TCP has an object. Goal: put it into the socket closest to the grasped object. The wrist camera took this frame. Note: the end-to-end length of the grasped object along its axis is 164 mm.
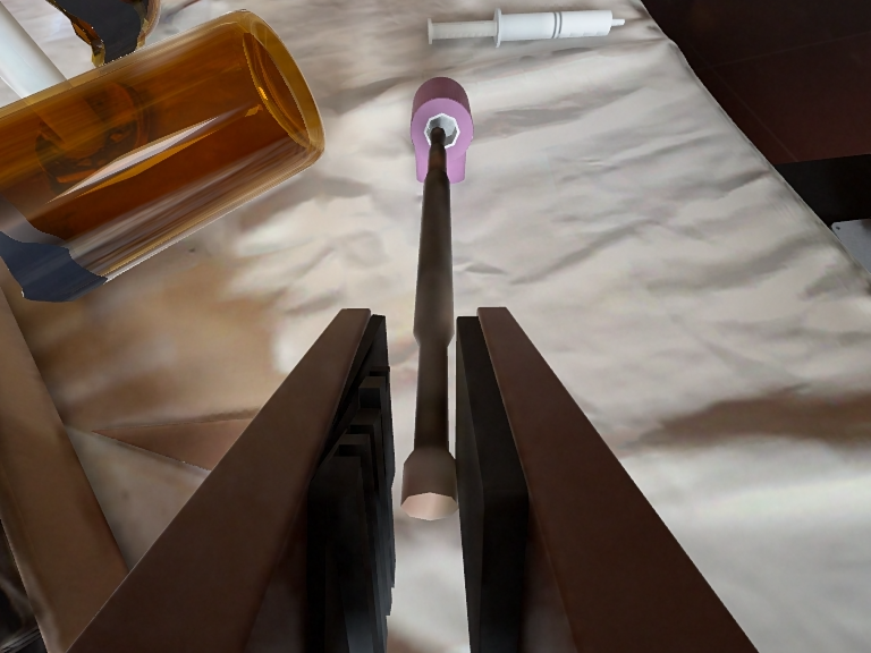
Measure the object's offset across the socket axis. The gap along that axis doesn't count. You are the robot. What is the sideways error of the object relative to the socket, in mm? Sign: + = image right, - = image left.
-2 mm

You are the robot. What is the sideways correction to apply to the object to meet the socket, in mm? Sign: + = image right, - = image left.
+2 mm
